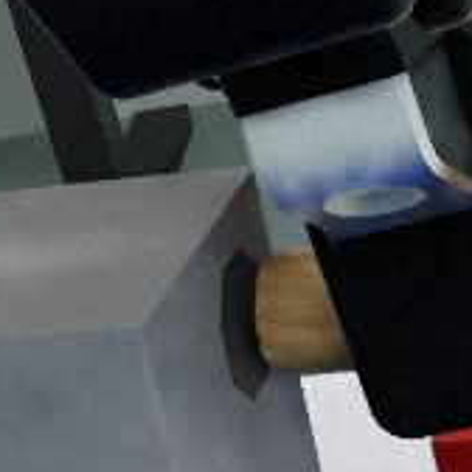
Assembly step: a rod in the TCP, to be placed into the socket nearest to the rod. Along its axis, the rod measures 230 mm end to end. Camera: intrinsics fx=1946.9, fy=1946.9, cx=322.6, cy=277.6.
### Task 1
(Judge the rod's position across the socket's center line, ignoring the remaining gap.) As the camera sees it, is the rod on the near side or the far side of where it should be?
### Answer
the far side
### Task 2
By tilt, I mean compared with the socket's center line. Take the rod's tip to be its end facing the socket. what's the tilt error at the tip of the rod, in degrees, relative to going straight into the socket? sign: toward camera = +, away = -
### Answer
-3°
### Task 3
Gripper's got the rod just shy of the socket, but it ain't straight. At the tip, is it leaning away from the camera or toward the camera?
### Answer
Away
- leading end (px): (272, 312)
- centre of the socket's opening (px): (246, 324)
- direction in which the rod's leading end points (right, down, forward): [-0.94, 0.05, 0.33]
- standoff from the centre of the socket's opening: 1.2 mm
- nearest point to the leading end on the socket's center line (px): (257, 323)
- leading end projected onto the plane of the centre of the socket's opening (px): (261, 313)
